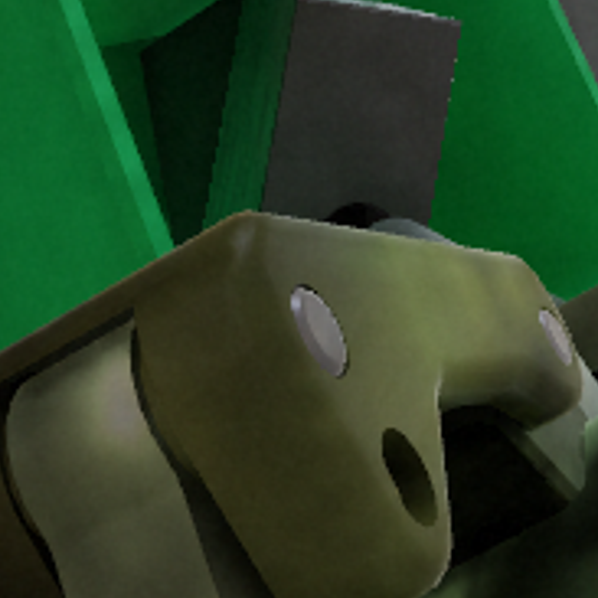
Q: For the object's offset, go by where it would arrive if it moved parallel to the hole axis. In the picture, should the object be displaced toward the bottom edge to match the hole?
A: Yes
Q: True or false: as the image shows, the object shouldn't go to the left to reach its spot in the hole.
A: True
